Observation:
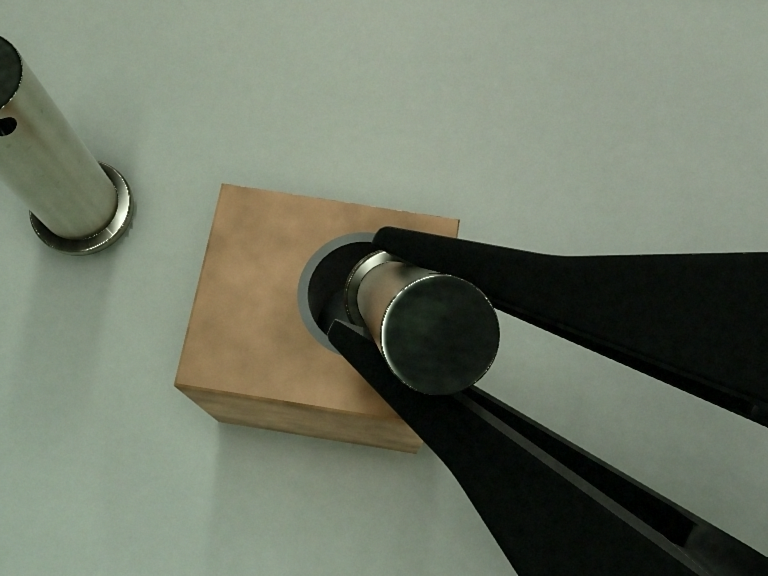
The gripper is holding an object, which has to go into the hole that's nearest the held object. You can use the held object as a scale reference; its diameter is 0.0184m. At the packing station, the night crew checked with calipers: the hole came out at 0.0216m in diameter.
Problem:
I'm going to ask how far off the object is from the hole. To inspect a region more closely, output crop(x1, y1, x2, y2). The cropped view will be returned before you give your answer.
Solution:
crop(220, 0, 670, 450)
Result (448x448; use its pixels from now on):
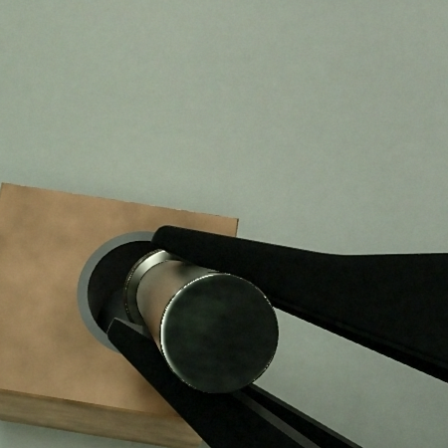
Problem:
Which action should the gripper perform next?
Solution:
Tilt the object's top 4° left and 21° farther from the camera, pivoting on its bottom. Move the object 5.5 mm left and 1.5 mm farther from the camera. Then slide it straight in.
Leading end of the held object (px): (171, 295)
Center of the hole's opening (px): (142, 292)
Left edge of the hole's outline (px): (87, 290)
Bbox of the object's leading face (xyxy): [123, 247, 219, 344]
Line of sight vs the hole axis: 17°
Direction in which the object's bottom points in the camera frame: [-0.07, -0.06, 1.00]
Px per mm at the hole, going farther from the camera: 4.9
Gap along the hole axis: 3.5 mm
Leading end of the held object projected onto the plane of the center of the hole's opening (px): (171, 301)
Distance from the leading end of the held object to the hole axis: 5.7 mm
